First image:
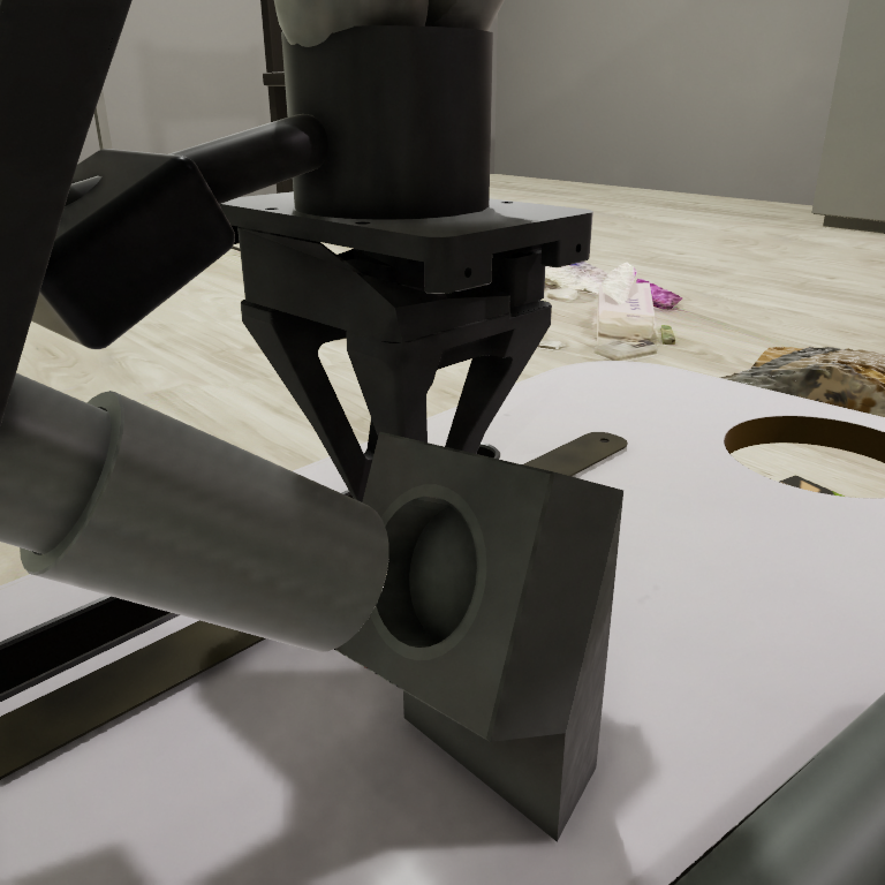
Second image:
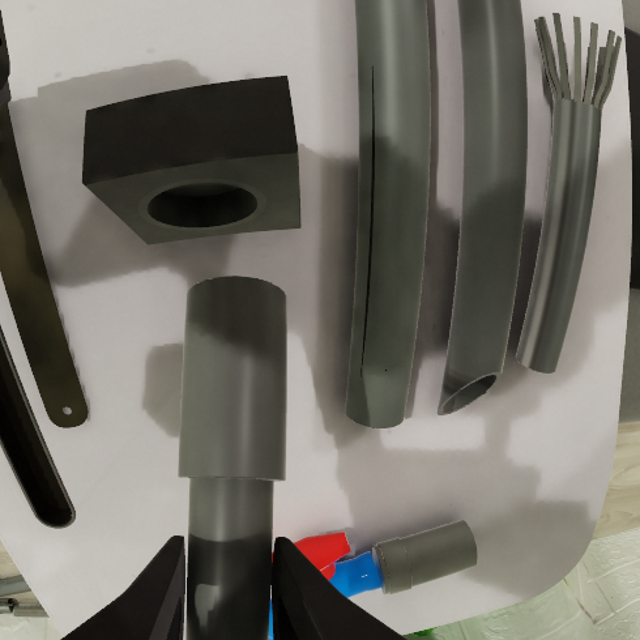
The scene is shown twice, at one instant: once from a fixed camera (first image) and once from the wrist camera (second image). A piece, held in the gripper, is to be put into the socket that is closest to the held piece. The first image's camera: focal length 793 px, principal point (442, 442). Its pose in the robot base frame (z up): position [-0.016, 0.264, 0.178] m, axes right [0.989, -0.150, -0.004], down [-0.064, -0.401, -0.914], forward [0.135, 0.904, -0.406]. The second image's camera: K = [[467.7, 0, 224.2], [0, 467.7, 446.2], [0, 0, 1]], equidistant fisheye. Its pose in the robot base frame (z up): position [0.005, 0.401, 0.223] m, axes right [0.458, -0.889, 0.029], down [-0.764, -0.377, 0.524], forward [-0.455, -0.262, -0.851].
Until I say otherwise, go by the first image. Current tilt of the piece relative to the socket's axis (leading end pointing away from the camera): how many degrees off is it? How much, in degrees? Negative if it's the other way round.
0
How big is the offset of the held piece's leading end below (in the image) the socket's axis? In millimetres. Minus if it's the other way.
2.4
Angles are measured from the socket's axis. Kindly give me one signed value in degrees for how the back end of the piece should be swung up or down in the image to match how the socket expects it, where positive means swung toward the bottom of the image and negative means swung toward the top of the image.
+12°
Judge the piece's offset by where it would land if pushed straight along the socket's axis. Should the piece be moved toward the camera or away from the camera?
away from the camera
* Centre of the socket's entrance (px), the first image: (421, 570)
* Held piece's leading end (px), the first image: (336, 575)
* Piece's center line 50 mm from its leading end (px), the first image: (54, 473)
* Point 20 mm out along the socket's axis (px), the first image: (344, 562)
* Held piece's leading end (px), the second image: (236, 297)
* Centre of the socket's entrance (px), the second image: (202, 207)
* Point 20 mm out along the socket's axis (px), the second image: (205, 273)
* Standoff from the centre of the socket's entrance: 27.3 mm
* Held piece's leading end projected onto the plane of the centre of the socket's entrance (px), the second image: (230, 205)
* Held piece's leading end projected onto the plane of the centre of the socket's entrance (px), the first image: (446, 584)
